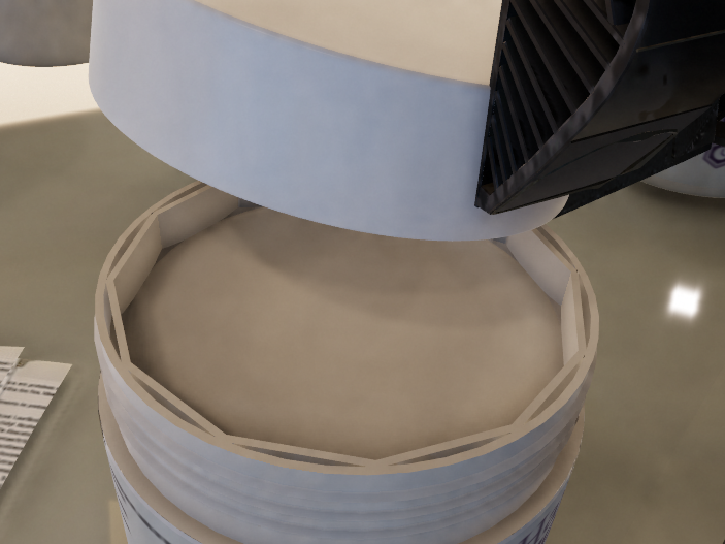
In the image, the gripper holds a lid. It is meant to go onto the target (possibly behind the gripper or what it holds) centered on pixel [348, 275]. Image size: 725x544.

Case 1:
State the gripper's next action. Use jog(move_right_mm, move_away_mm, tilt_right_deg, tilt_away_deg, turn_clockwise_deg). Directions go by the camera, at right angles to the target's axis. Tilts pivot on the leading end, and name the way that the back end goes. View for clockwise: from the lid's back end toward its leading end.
jog(3.8, -32.8, -11, -6, 0)

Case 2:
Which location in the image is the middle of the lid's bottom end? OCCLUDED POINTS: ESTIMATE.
(338,114)

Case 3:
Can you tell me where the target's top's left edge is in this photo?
(102,262)

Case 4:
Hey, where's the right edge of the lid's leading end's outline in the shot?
(561,169)

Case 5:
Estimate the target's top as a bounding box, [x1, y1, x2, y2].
[97, 155, 600, 474]

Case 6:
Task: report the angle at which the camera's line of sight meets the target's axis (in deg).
52°

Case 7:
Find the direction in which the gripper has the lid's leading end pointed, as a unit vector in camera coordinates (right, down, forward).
[-0.24, 0.81, 0.54]

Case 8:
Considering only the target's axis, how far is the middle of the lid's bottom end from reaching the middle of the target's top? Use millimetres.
17.5 mm

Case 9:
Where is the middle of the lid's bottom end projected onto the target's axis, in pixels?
(353,197)

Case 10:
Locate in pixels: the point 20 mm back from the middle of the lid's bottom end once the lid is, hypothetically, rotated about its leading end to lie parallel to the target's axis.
(342,19)

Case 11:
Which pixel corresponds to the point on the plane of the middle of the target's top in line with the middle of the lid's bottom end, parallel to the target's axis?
(334,185)
